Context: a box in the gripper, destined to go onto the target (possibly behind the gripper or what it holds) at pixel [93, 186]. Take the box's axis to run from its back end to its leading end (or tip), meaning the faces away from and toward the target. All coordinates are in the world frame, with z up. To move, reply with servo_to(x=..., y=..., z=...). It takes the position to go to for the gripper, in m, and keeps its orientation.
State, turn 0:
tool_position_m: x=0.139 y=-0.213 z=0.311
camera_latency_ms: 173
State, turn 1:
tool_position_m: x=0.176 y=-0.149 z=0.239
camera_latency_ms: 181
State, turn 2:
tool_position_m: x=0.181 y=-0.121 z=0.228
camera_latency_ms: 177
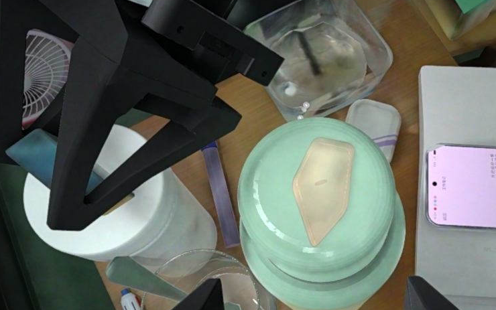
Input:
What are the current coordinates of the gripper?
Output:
x=0.181 y=-0.121 z=0.228
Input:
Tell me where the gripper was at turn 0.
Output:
x=0.139 y=-0.213 z=0.311
